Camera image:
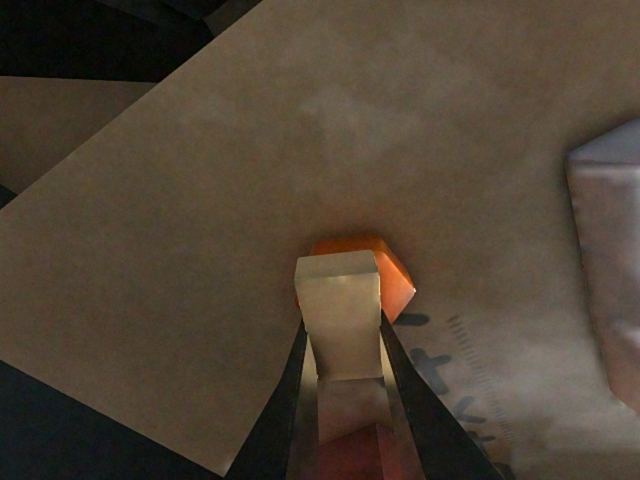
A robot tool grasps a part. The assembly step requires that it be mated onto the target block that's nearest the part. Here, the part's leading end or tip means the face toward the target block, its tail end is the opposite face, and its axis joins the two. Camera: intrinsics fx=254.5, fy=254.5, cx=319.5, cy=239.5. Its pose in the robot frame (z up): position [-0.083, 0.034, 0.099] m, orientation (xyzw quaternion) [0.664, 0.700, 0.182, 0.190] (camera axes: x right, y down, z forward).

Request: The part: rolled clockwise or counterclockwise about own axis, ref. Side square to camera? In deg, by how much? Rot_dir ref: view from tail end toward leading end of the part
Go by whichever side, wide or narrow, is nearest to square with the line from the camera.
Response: 3° counterclockwise
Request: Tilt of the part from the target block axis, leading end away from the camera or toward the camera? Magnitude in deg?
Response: 1° away
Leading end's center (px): (342, 307)
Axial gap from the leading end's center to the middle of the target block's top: 3.0 mm
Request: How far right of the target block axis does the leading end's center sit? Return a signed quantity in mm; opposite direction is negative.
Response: -5.5
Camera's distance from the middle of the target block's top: 11.6 cm
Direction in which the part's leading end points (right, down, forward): [0.02, -0.49, 0.87]
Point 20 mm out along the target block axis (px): (358, 336)
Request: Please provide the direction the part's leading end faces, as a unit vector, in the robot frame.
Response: [0.02, 0.00, -1.00]
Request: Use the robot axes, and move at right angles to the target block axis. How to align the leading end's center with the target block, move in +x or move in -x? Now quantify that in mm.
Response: 3.0 mm -x
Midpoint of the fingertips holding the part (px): (346, 321)
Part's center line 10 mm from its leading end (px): (343, 325)
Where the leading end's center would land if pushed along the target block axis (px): (341, 302)
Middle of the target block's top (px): (353, 298)
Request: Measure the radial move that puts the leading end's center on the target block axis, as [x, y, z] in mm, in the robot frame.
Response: [-3.0, 5.0, 0.0]
